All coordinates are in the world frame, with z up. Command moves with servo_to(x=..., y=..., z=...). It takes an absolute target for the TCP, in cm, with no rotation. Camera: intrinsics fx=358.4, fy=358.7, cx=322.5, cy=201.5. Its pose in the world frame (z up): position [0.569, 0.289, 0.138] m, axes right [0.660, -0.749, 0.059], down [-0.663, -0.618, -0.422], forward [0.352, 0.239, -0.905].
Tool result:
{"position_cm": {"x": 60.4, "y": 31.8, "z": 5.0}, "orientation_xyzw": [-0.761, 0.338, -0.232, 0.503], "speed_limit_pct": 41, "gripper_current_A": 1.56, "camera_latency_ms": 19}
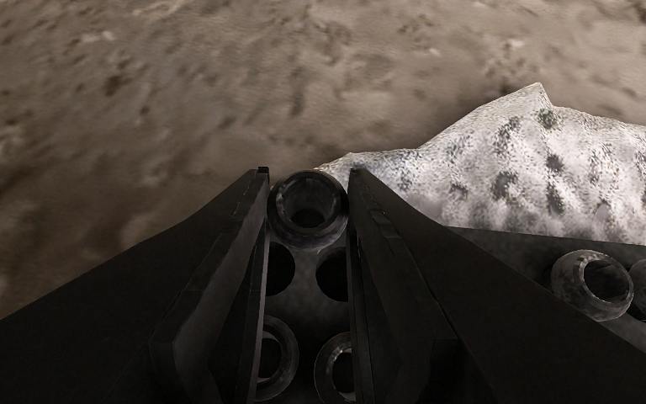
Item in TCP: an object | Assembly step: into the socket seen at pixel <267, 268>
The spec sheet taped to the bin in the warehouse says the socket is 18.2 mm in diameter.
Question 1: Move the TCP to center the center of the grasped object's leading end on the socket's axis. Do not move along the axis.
servo_to(x=58.8, y=32.1, z=5.0)

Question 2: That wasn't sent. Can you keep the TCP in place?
servo_to(x=60.4, y=31.8, z=5.0)
